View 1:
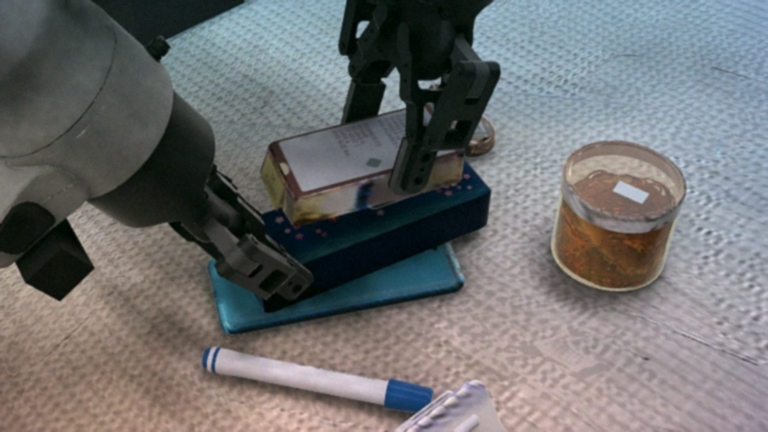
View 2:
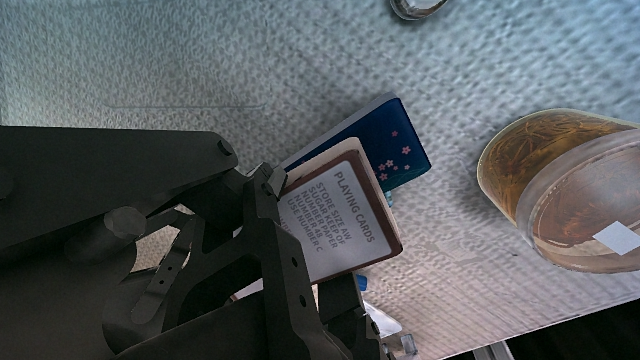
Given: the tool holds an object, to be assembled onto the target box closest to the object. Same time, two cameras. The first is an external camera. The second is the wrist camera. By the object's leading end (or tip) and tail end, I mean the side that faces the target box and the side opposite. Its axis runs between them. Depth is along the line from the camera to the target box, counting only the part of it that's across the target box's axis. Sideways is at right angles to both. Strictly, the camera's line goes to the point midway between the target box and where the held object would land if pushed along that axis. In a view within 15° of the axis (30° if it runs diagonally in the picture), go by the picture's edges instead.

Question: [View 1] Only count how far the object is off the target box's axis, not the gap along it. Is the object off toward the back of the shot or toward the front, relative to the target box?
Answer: Toward the front
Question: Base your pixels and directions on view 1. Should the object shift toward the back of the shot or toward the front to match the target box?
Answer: Toward the back
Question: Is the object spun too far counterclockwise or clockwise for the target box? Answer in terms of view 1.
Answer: Clockwise
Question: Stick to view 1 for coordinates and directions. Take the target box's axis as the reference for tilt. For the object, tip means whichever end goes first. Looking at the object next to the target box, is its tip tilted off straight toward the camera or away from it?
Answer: Its tip is tilted off toward the camera.
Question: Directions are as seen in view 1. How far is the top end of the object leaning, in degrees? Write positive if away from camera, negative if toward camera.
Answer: +3°
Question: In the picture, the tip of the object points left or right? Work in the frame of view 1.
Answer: left
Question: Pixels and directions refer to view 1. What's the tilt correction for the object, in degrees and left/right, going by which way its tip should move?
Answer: 2° right
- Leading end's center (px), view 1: (363, 176)
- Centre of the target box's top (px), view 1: (365, 206)
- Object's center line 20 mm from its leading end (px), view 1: (365, 151)
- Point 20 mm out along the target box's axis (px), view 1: (365, 183)
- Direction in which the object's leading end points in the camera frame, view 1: [-0.06, 0.78, 0.63]
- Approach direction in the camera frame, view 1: [-0.03, 0.74, 0.67]
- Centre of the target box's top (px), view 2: (305, 197)
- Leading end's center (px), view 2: (294, 222)
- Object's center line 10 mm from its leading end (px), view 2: (290, 232)
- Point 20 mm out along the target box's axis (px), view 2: (298, 213)
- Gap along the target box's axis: 27.1 mm
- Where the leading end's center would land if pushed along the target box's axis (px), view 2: (304, 199)
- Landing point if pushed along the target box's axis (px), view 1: (363, 208)
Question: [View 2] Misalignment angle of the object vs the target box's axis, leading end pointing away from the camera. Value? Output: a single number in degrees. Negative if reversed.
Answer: 4
